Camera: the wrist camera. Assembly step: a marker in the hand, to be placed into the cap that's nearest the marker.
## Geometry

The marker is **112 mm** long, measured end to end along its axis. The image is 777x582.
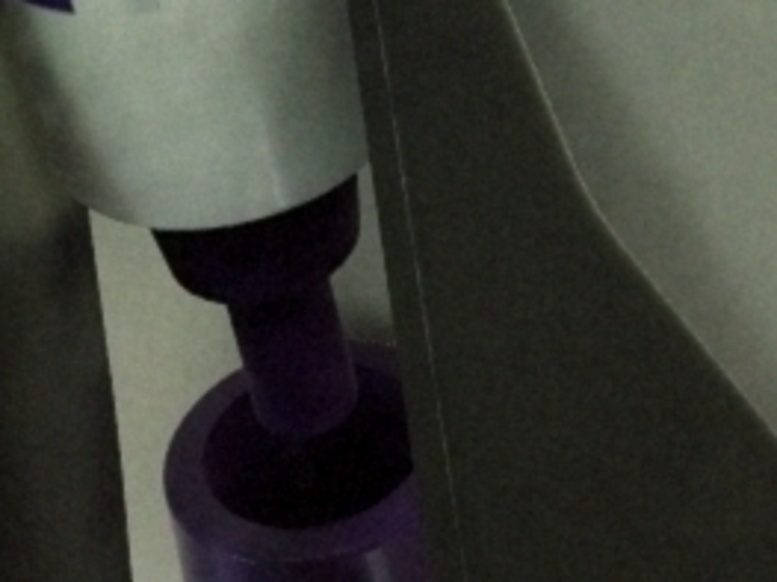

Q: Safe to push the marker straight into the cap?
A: Yes. It's lined up and straight, so guide it straight in.

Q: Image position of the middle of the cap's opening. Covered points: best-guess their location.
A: x=314, y=442

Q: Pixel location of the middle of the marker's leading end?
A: x=315, y=431

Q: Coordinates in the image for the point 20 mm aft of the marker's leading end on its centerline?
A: x=226, y=100

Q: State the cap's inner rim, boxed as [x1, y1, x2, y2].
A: [202, 363, 426, 528]

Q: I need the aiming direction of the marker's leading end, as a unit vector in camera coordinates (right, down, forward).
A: [0.18, 0.82, 0.54]

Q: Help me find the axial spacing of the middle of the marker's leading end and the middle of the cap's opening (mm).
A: 0.7 mm

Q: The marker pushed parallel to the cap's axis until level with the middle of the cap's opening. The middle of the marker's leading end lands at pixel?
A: x=317, y=441

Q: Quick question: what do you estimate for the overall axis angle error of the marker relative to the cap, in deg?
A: 1°
